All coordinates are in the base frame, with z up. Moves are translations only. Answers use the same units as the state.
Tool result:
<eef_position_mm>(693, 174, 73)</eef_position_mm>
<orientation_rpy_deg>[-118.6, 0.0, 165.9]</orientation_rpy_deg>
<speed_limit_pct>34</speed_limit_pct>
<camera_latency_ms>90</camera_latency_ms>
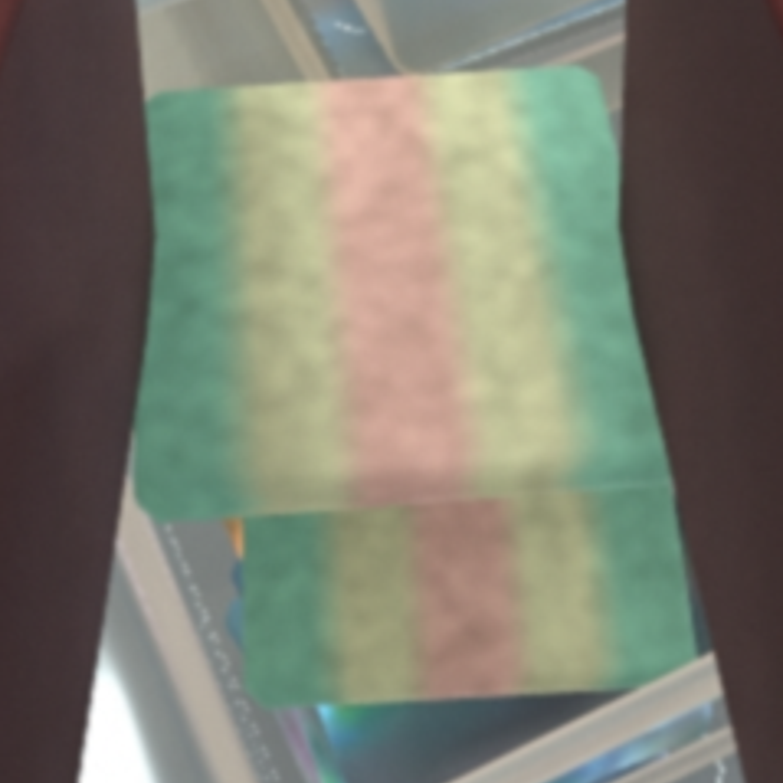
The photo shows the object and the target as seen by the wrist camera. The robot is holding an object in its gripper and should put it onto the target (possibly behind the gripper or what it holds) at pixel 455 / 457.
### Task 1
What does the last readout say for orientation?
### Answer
[-118.6, 0.0, 165.9]

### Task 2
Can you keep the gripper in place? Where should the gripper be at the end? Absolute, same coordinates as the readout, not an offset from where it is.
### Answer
(693, 174, 73)
